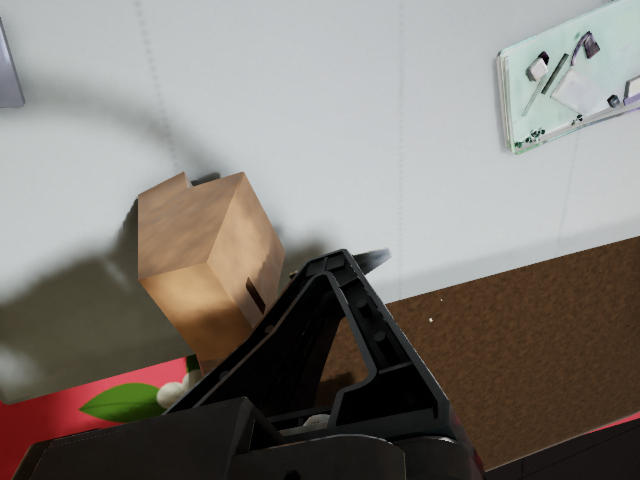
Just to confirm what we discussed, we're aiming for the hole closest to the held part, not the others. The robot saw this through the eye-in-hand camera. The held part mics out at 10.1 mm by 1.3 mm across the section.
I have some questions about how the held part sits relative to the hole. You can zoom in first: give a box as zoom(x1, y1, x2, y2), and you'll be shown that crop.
zoom(210, 200, 410, 400)
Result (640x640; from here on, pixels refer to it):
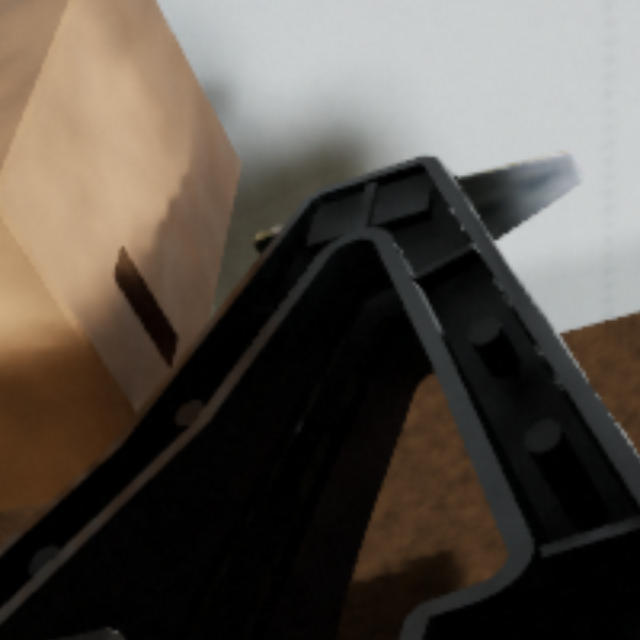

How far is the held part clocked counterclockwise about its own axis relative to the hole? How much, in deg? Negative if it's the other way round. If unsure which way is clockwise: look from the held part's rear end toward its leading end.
2

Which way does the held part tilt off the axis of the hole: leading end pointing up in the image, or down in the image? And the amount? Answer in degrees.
down, 5 deg

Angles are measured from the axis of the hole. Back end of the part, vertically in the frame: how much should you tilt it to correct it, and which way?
5°, down

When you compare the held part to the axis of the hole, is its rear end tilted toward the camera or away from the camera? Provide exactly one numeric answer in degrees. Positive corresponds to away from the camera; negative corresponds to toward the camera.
0

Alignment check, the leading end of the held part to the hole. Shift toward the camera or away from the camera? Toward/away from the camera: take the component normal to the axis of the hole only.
toward

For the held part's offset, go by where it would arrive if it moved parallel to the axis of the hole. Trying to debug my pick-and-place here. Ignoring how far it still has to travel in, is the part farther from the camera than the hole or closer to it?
Farther

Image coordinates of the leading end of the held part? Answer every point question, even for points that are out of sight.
(274, 272)

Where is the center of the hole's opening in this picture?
(146, 308)

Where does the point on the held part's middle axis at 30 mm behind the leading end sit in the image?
(562, 175)

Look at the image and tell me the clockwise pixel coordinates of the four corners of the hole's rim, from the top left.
(121, 243), (178, 337), (171, 371), (112, 276)

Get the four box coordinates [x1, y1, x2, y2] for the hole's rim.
[112, 243, 178, 371]

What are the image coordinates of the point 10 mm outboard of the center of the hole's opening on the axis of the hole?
(238, 287)

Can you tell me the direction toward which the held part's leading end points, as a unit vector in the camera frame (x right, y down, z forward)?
[-0.91, 0.32, 0.27]

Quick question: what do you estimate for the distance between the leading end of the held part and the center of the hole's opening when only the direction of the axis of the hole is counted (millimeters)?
13 mm

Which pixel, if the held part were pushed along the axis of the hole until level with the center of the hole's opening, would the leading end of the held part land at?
(151, 300)

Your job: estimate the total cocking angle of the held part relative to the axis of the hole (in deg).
5 deg
